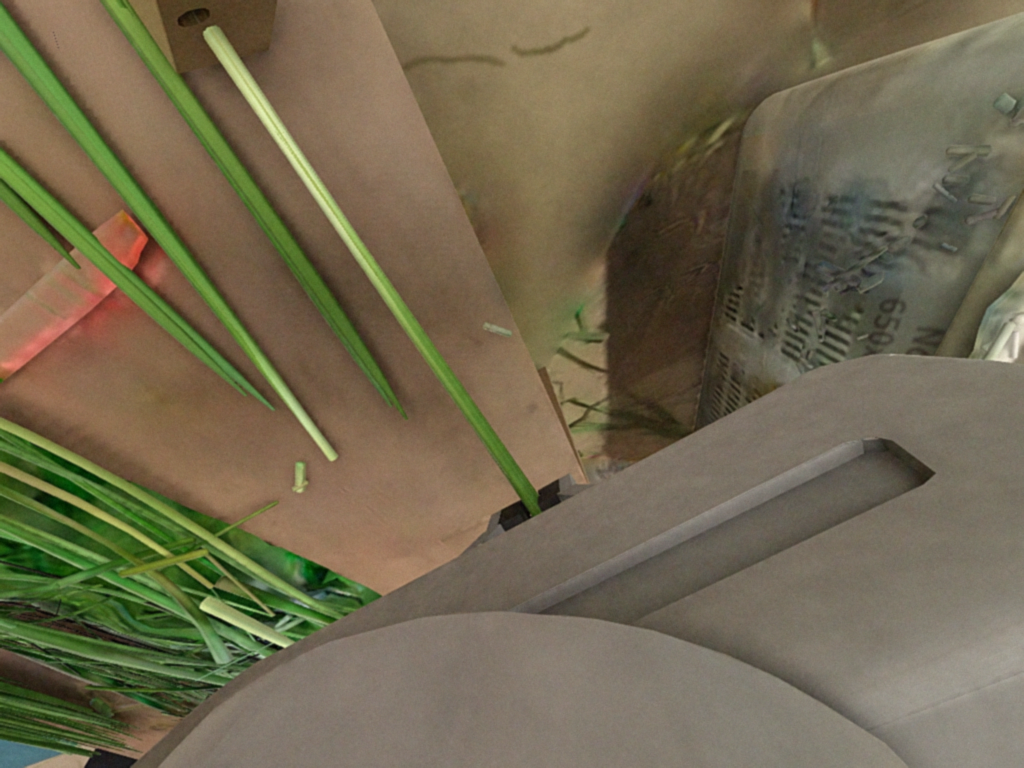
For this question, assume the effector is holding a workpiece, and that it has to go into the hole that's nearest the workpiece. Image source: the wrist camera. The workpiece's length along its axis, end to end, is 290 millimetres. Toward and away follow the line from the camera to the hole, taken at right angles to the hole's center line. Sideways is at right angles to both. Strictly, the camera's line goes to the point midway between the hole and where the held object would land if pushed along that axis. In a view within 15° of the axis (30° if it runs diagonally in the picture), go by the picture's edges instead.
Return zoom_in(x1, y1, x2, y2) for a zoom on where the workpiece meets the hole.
zoom_in(120, 0, 350, 230)
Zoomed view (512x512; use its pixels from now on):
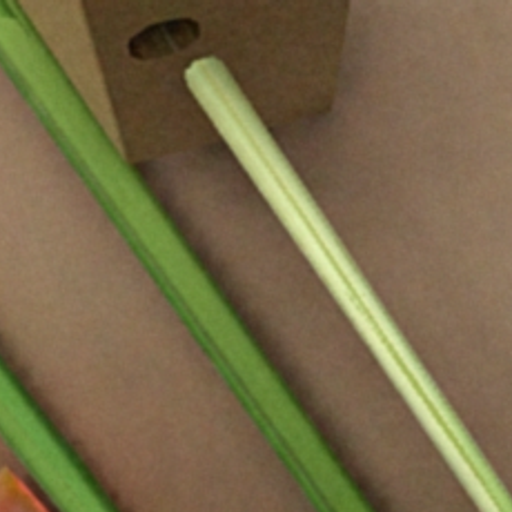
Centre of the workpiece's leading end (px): (198, 63)
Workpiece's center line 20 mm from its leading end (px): (320, 244)
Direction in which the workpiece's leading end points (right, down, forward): [-0.50, -0.81, -0.31]
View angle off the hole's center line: 71 deg
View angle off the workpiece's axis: 58 deg
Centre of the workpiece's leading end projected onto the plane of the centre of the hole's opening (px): (179, 32)
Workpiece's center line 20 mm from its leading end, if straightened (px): (318, 263)

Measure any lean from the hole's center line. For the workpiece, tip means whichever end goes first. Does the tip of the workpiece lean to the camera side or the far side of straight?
It leans to the far side, by 14°.

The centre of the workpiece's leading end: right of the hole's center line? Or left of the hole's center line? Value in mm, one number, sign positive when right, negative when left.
1.8
